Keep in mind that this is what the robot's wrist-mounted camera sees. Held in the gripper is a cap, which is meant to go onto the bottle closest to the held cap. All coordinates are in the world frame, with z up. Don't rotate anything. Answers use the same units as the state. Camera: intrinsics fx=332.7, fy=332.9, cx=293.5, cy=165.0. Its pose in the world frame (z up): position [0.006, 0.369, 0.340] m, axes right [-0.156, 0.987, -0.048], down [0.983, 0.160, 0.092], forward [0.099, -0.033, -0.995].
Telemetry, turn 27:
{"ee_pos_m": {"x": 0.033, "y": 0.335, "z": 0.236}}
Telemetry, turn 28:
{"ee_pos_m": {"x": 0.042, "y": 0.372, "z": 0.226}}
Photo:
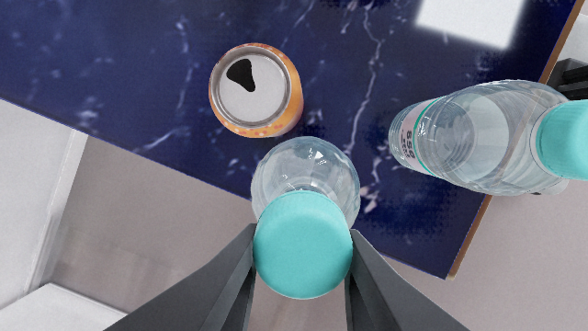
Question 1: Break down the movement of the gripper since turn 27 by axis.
{"x": 0.009, "y": 0.037, "z": -0.010}
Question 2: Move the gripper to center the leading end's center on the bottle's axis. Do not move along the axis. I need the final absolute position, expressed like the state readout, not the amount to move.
{"x": 0.042, "y": 0.372, "z": 0.226}
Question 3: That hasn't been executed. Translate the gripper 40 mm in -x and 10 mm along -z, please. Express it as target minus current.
{"x": -0.040, "y": 0.000, "z": -0.010}
